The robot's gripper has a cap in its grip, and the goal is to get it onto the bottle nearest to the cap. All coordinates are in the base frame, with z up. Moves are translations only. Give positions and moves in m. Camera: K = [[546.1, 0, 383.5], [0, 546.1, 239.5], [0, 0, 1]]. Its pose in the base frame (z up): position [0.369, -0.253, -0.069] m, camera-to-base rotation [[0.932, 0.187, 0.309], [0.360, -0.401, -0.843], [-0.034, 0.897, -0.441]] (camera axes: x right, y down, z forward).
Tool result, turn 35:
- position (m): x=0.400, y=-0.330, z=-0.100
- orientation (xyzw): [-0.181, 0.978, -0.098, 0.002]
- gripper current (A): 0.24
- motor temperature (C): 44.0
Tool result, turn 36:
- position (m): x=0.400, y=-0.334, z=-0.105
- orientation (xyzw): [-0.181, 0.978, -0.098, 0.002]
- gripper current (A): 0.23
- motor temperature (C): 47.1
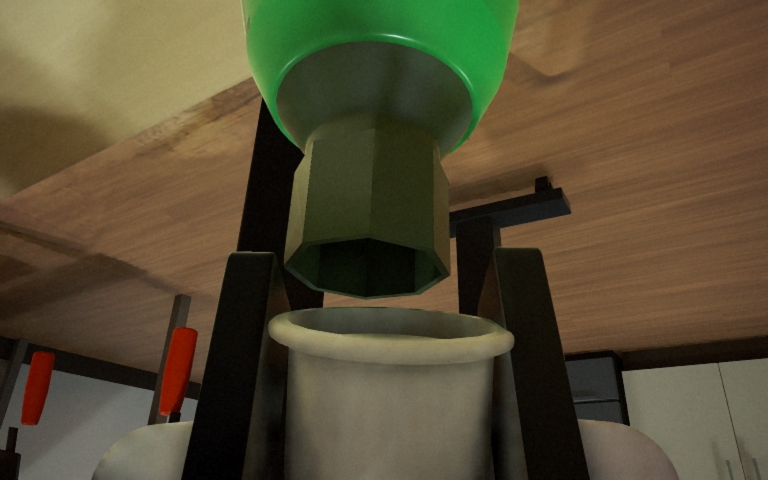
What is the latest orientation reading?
[-0.181, 0.978, -0.098, 0.002]

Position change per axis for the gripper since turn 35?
x=0.000, y=-0.004, z=-0.005

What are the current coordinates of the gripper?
x=0.400, y=-0.334, z=-0.105
